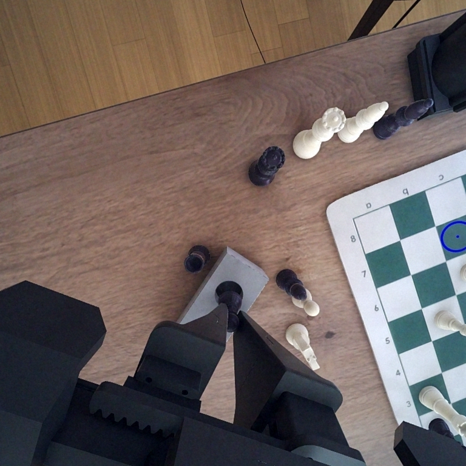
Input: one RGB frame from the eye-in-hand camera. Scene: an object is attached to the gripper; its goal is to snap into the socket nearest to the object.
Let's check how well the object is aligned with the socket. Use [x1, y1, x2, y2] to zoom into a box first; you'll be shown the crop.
[190, 240, 290, 340]
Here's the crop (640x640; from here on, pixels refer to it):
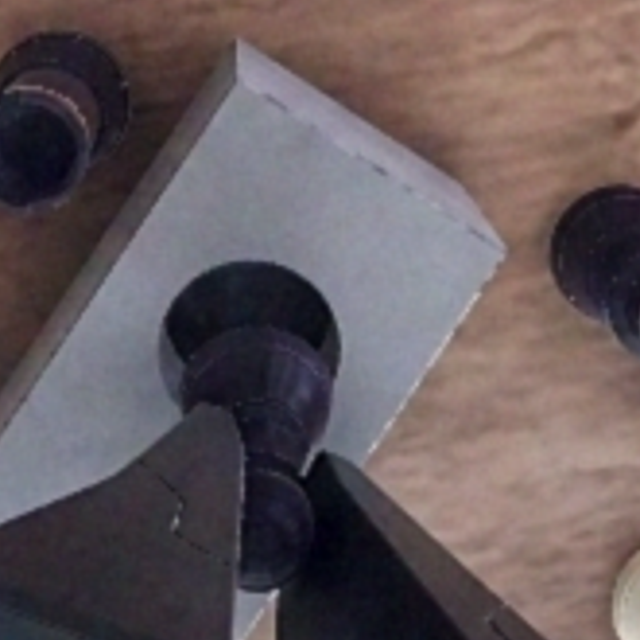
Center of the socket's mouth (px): [249, 350]
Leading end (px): [256, 395]
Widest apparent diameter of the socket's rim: 184 px
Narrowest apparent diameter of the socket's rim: 178 px
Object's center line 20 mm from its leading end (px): [257, 497]
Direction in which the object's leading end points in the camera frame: [-0.02, -0.24, 0.97]
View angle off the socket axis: 22°
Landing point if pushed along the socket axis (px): [255, 384]
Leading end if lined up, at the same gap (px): [249, 361]

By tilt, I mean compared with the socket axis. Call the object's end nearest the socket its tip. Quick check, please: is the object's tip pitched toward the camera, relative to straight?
Yes

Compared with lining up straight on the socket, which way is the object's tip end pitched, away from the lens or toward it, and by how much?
Toward the lens, 9°

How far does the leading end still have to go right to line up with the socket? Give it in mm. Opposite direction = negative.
-0.6

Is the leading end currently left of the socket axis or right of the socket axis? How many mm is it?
0.6 mm right

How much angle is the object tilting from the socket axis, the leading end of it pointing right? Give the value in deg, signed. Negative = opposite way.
+1

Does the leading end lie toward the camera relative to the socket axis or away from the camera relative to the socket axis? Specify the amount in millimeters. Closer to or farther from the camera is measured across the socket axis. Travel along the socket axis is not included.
4.6 mm away

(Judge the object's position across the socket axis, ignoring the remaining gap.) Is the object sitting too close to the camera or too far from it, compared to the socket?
Too far
